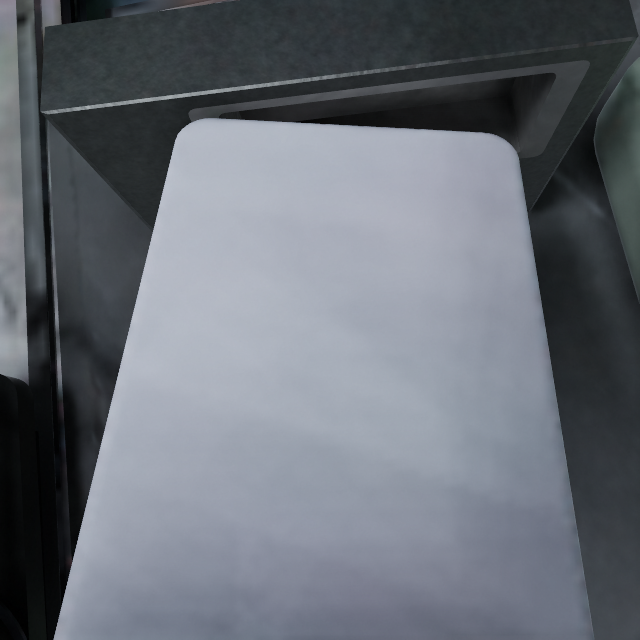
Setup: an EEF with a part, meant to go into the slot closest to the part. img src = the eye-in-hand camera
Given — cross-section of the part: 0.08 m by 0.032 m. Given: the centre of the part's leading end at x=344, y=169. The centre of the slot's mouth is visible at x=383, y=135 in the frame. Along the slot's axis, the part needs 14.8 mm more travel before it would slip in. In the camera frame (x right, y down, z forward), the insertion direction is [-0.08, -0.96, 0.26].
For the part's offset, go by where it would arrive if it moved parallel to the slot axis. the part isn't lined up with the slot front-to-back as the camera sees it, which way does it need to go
back, away from the camera

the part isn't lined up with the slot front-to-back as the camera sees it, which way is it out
forward, toward the camera

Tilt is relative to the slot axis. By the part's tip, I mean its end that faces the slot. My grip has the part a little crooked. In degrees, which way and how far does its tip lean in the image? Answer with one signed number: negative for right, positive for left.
-5°

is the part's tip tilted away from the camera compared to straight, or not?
yes

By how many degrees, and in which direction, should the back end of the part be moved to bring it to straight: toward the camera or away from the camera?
15°, away from the camera

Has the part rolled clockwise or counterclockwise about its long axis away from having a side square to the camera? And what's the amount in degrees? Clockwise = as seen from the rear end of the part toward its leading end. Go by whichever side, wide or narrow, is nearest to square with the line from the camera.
1 degree clockwise

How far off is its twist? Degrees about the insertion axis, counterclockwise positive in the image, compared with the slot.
-6

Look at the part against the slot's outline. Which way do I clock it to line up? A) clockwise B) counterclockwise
B
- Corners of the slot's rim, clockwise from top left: x=216, y=113, x=558, y=71, x=520, y=153, x=247, y=184
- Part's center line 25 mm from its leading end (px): x=340, y=247
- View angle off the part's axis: 46 degrees
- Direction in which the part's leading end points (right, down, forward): [0.05, -0.87, 0.48]
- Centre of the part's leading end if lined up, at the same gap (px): x=388, y=182
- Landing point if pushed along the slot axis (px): x=339, y=120
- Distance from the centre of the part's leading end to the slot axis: 15.4 mm
